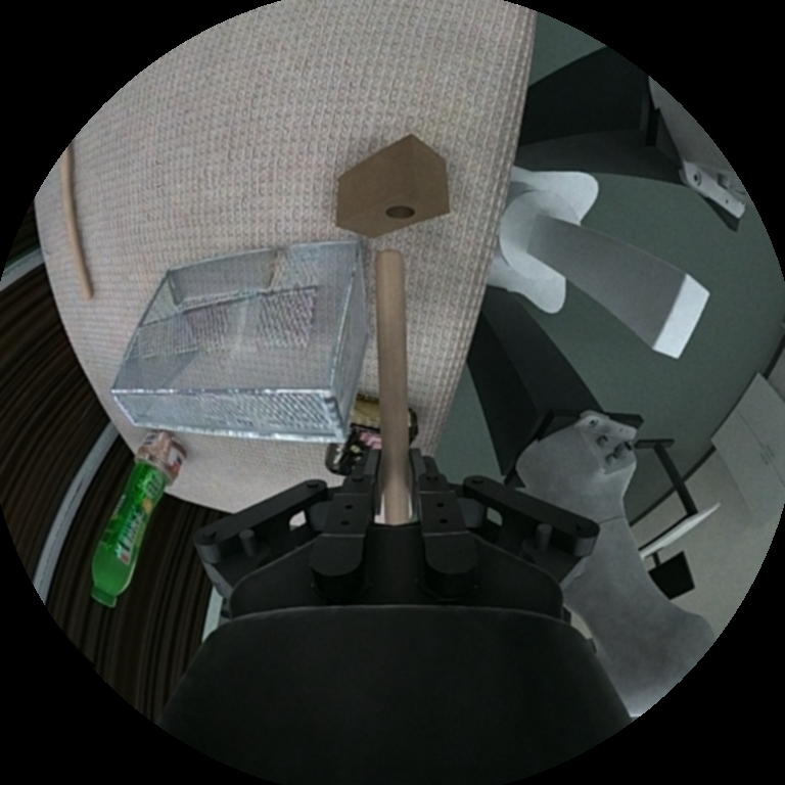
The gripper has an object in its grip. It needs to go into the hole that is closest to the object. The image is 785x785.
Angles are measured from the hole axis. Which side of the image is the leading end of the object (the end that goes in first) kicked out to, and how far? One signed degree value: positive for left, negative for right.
1.5°

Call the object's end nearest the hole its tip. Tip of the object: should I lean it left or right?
Right.

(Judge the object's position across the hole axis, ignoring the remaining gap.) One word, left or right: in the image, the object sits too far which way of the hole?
left

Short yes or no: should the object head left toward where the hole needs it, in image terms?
No

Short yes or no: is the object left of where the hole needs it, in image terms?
Yes

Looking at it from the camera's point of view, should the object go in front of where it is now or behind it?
behind
